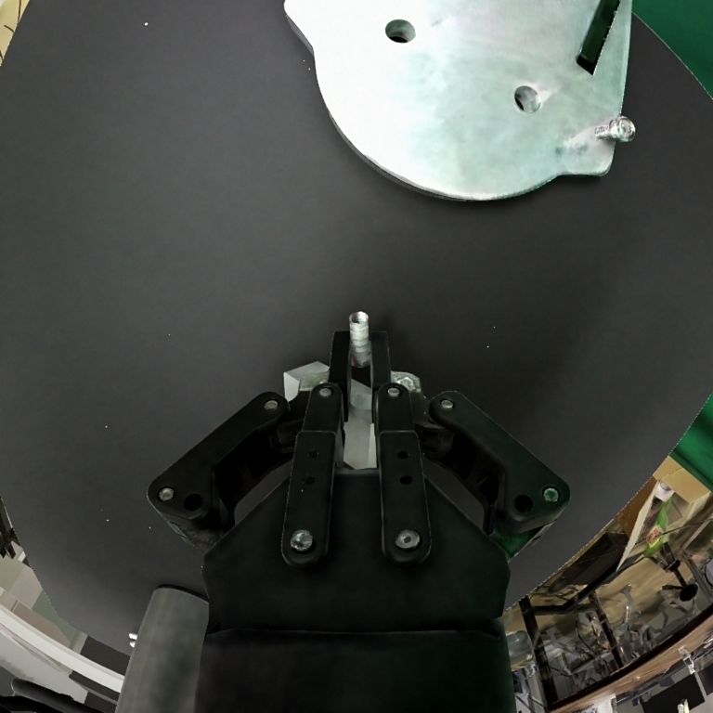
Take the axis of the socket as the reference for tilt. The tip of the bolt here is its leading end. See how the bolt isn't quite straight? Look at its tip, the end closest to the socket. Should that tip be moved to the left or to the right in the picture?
Left

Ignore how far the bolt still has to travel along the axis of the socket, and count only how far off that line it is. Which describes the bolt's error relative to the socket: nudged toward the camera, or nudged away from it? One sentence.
It's nudged away from the camera.

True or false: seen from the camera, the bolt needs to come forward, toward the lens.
True

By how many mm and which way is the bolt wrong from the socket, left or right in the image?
3.3 mm left

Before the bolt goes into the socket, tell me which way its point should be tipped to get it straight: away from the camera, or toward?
Toward
